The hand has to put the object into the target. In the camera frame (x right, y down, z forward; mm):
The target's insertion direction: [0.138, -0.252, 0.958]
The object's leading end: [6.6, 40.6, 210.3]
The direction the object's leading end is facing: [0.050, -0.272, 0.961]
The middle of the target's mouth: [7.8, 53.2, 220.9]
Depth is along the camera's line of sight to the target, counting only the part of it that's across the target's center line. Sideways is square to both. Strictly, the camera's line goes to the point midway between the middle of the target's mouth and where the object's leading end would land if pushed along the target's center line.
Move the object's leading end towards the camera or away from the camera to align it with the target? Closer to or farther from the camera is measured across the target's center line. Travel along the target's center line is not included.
Away
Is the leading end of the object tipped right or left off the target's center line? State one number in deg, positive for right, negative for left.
-5
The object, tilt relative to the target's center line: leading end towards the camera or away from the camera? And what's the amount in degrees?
0 degrees
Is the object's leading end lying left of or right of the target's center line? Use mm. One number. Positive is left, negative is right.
3.2
